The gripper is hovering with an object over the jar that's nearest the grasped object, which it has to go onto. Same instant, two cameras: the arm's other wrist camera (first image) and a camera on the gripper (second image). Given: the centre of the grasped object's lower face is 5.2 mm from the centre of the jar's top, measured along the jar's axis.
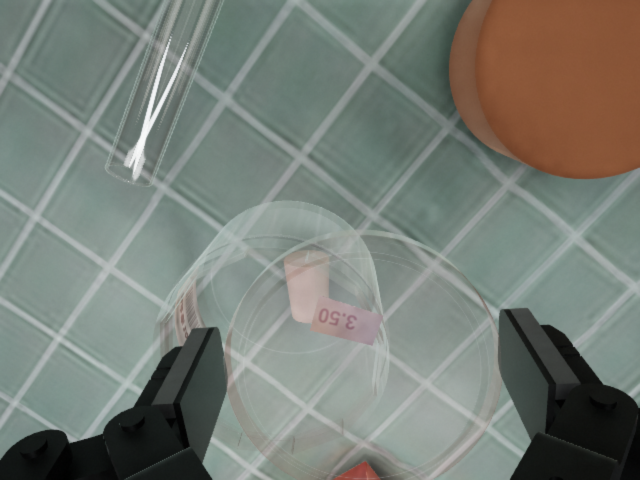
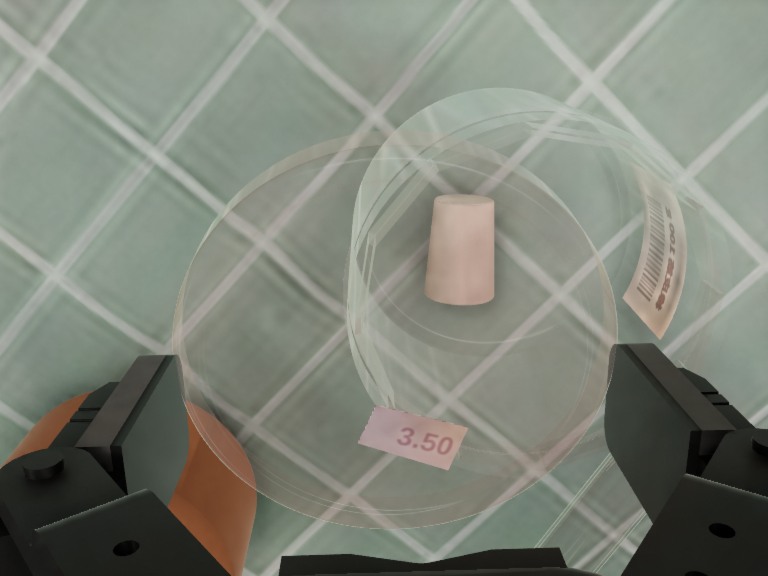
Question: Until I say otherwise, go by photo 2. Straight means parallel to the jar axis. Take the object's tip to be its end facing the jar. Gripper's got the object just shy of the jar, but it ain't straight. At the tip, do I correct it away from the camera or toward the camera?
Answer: Away
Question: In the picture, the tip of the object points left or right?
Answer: right
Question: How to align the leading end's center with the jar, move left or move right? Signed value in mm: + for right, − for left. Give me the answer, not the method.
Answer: +29
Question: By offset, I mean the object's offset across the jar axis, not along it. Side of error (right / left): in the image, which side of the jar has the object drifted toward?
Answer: Left
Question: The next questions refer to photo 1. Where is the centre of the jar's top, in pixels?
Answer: (270, 360)
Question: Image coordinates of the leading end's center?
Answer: (360, 358)
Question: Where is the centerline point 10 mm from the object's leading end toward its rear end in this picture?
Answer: (360, 373)
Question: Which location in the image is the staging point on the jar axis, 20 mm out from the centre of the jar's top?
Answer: (260, 396)
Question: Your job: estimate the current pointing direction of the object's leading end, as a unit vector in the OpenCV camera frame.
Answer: [0.06, -0.19, 0.98]
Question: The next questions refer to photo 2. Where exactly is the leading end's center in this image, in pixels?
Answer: (394, 336)
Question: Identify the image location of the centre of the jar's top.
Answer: (539, 314)
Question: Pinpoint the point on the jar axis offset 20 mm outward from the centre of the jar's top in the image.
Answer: (563, 357)
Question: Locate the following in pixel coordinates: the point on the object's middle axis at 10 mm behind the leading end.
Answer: (396, 363)
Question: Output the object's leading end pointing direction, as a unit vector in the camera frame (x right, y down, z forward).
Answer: [-0.03, -0.45, 0.89]
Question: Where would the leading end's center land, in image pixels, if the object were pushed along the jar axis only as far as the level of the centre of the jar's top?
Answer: (393, 326)
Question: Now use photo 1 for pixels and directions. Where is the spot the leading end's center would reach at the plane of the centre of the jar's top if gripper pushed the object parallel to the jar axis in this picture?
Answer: (359, 350)
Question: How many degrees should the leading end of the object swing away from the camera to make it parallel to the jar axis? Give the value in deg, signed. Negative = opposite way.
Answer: -6
